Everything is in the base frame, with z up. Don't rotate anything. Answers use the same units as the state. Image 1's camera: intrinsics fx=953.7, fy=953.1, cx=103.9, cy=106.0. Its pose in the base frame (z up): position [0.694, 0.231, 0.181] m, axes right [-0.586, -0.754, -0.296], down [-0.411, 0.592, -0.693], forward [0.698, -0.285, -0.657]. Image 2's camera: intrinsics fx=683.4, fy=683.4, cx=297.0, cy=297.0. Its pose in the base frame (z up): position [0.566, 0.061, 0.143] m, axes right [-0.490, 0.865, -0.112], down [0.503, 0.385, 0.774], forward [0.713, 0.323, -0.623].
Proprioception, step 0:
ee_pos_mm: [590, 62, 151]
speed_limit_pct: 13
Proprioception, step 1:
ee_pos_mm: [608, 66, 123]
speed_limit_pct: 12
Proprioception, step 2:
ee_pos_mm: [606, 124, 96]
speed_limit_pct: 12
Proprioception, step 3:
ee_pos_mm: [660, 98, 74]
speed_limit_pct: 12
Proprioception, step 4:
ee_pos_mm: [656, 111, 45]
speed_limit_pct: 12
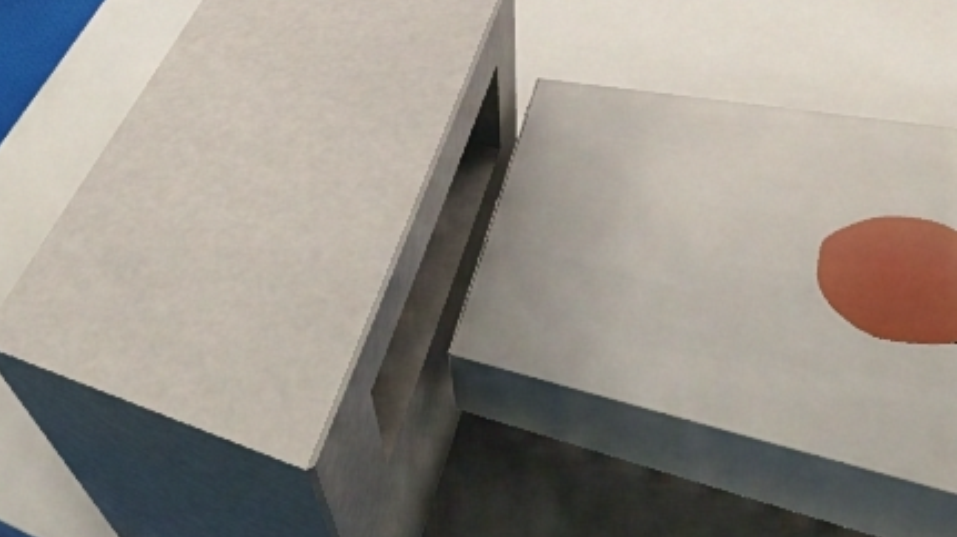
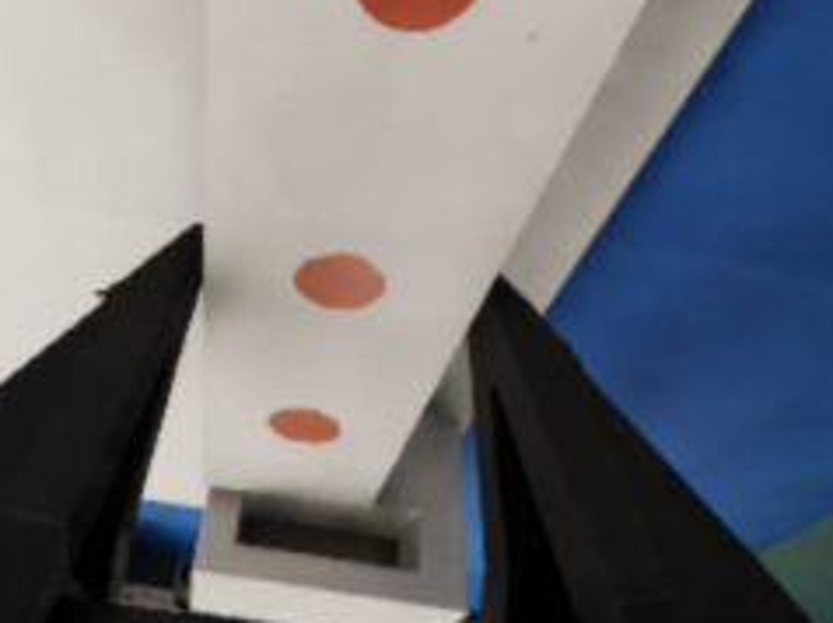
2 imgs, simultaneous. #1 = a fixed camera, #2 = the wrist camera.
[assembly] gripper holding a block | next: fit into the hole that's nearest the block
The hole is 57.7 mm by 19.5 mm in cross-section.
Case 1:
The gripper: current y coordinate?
111 mm
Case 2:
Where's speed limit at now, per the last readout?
12%
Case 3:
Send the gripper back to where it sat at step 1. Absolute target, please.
[608, 66, 123]
